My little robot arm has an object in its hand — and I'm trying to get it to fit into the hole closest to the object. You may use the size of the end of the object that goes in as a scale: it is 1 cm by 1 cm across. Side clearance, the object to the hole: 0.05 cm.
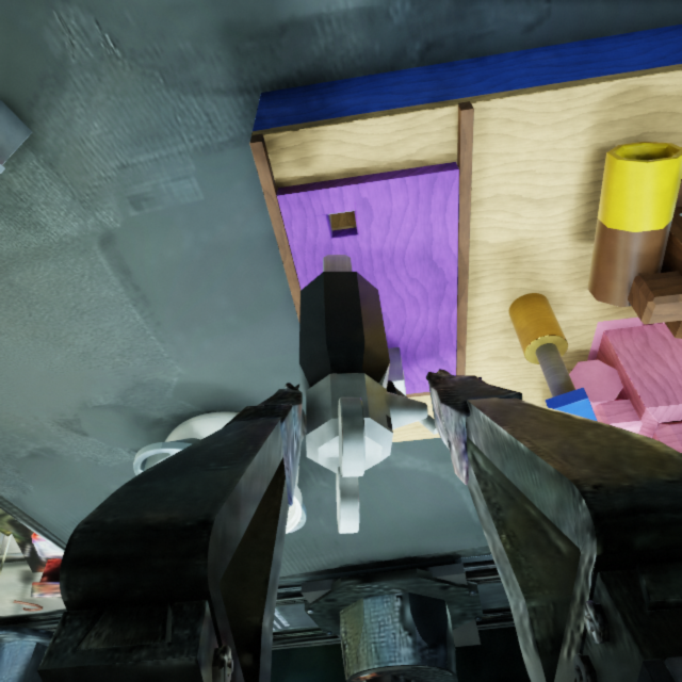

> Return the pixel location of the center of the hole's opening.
(342, 225)
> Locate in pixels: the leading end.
(336, 262)
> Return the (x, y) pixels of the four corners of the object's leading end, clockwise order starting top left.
(325, 253), (347, 253), (346, 271), (325, 271)
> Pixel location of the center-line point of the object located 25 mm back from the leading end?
(339, 304)
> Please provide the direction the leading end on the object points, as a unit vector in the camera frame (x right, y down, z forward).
[-0.05, -0.68, 0.74]
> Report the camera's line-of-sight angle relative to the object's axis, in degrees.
34
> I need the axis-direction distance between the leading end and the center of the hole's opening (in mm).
33
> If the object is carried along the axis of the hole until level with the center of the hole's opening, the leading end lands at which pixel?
(334, 215)
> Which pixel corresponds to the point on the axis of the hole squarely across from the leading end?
(345, 272)
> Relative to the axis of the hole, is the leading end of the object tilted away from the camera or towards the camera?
Away
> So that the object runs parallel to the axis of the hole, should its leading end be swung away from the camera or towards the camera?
Towards
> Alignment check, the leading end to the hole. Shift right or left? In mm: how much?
3 mm right
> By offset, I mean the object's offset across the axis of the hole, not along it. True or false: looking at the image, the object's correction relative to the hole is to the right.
True
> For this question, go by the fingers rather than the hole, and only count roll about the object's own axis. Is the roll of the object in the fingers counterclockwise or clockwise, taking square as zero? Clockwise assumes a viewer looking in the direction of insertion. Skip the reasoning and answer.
Clockwise
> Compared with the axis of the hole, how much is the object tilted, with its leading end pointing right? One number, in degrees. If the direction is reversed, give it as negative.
-1
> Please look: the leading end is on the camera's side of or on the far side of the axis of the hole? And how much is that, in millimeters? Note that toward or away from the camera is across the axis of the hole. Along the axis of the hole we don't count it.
5 mm to the camera's side
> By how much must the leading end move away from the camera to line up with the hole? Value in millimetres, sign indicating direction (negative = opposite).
+5
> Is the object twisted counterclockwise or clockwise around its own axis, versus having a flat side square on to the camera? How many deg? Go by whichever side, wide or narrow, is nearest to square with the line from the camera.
4 deg clockwise
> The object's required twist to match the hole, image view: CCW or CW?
CCW
